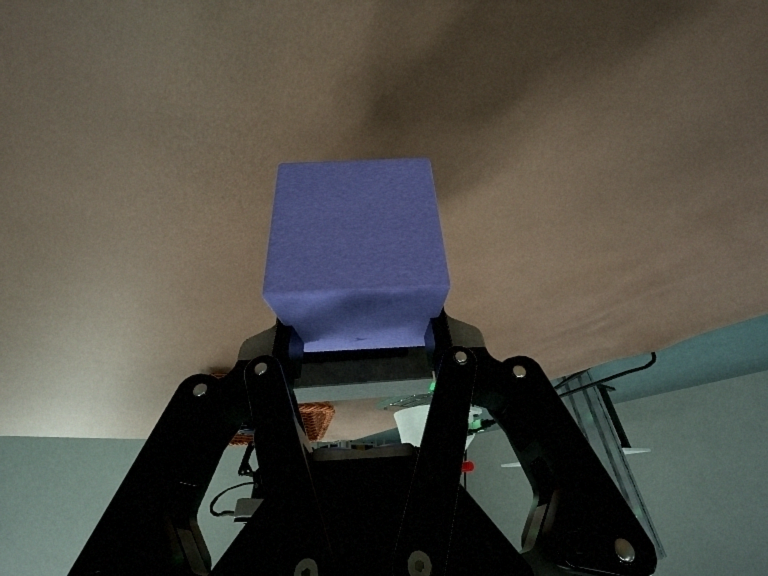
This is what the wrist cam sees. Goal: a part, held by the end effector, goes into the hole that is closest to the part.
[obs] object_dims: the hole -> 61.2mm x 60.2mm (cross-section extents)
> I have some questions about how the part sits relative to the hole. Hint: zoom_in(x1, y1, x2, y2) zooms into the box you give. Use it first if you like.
zoom_in(260, 100, 560, 400)
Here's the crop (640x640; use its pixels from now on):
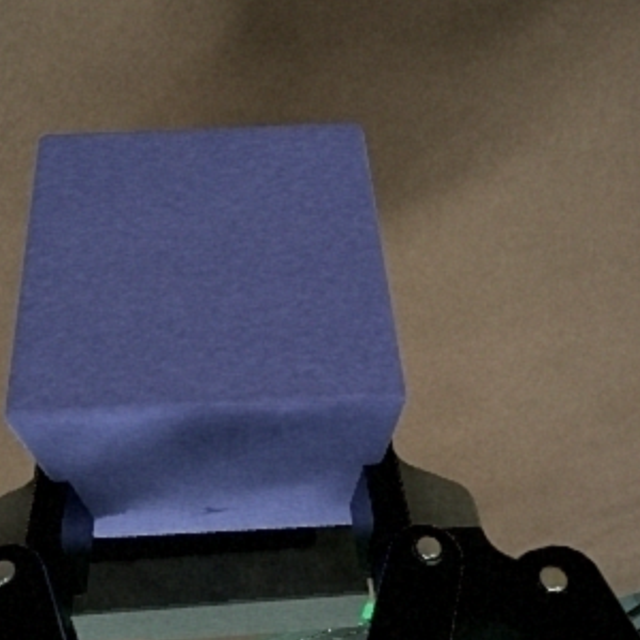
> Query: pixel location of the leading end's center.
(222, 414)
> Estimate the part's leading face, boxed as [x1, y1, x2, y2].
[92, 308, 358, 539]
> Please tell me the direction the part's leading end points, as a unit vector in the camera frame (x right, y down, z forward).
[0.00, 0.45, 0.89]
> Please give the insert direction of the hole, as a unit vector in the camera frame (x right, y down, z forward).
[0.02, 0.53, 0.85]
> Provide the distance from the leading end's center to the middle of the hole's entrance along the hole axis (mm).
21
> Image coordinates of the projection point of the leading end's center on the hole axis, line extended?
(184, 408)
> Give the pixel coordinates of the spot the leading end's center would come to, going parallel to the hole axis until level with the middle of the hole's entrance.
(227, 454)
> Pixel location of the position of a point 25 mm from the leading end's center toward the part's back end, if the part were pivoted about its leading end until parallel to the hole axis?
(214, 354)
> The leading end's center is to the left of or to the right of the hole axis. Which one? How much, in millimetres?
9 mm right
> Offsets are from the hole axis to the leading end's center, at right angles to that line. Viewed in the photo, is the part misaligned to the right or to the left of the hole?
Right
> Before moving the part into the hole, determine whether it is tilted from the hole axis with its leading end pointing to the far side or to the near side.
far side
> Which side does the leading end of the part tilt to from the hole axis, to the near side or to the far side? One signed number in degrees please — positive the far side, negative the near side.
6
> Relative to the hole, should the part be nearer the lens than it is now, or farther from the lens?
Farther
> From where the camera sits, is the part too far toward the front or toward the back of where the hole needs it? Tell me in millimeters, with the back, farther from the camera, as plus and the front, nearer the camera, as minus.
-4 mm
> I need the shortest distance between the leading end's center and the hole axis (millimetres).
10
